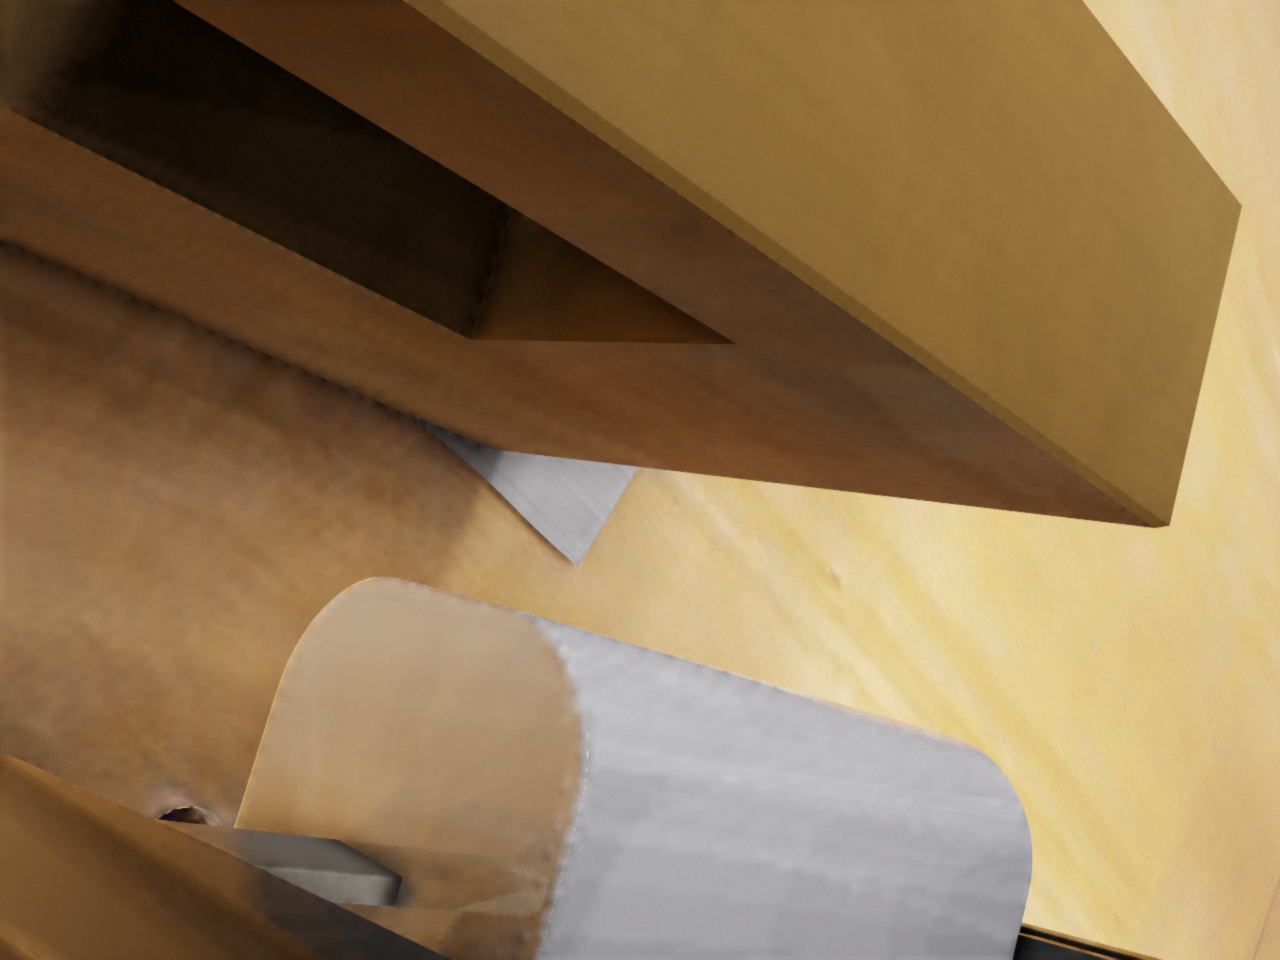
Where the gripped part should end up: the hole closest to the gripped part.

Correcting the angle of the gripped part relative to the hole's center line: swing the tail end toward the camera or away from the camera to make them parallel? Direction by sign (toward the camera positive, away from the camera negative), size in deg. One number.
1
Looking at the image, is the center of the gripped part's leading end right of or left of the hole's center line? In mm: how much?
29.3 mm right
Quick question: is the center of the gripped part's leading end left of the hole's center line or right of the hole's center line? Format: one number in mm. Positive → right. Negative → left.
29.3
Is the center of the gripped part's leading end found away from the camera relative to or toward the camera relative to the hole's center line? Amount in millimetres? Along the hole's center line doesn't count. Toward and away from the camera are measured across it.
5.5 mm away
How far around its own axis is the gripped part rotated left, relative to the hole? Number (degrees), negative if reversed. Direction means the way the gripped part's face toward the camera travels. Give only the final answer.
1
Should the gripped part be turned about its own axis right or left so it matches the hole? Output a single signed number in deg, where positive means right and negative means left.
1
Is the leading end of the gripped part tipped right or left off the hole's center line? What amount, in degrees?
1° left
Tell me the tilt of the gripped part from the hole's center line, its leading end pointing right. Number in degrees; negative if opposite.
-1
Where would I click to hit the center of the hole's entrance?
x=338, y=206
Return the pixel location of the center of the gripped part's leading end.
x=706, y=665
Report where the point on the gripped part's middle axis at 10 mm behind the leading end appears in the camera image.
x=664, y=824
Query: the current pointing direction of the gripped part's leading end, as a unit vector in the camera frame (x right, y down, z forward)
[0.27, -0.95, 0.13]
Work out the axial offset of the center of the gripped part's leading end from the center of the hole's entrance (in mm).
19.4
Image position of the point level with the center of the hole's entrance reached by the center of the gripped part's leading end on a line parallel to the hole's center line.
x=787, y=375
